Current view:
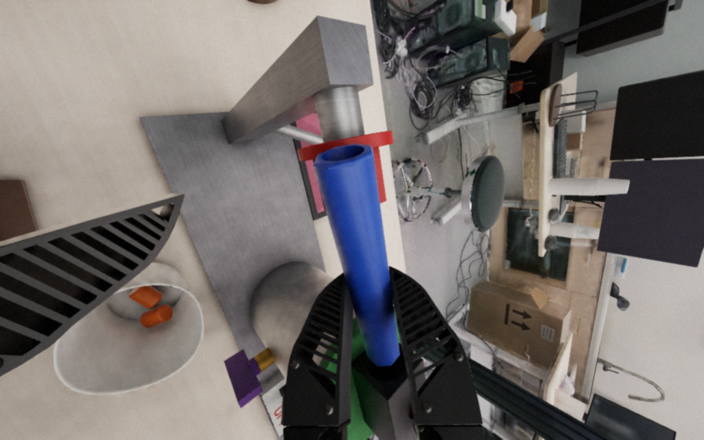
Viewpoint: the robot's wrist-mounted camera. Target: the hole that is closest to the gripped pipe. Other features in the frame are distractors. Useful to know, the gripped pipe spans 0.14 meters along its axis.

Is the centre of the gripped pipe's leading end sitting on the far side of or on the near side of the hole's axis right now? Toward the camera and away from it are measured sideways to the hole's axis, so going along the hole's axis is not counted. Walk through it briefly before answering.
Leading end at (383, 349), hole at (385, 361)
Gap along the axis ≈ 13.7 mm
Pushed straight in, it lands at (385, 364)
Its miss has a component of 3.1 px to the near side
Scale that way ≈ 1.27 px/mm
Offset = 3.1 / 1.27 = 2.4 mm
=> near side

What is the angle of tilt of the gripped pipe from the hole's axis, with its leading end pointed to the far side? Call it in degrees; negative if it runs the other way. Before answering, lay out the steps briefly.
If it were straight, the gripped pipe would be seen about 42° from end-on
It's seen about 27° from end-on
Its rear end leans 42 - 27 = 15° to the near side, so its leading end points to the far side
=> 15

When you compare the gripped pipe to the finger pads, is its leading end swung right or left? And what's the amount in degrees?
0°

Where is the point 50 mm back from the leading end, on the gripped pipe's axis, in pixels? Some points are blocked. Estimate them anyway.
(374, 305)

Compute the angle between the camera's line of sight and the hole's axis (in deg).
40°

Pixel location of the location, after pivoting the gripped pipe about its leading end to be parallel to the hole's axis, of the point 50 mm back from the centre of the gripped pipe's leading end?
(372, 289)
